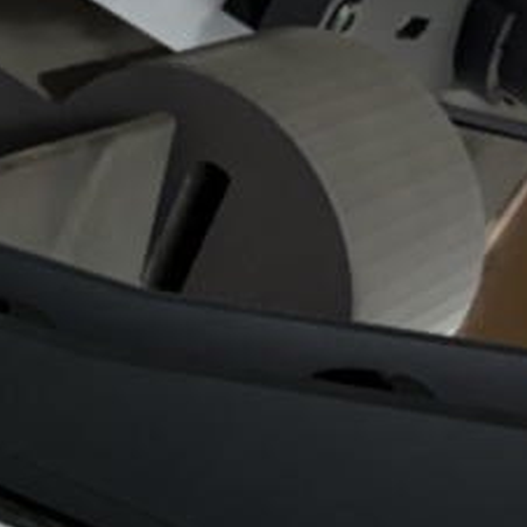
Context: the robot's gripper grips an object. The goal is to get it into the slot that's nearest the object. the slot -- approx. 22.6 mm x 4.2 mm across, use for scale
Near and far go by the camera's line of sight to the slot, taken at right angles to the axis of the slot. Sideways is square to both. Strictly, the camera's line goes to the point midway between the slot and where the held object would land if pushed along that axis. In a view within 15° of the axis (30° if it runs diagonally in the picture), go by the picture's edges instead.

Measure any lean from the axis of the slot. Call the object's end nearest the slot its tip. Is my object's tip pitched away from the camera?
Yes.
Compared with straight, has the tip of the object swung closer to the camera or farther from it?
farther
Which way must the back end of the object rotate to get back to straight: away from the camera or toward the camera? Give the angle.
Away from the camera, 4°
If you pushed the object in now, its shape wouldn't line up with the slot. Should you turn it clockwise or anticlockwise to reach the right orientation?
Turn it clockwise.
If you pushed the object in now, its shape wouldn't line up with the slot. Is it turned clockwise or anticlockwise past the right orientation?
It's turned anticlockwise past it.
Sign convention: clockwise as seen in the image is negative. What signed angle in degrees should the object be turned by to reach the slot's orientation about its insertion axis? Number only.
-13
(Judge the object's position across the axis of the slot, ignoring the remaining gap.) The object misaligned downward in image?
No
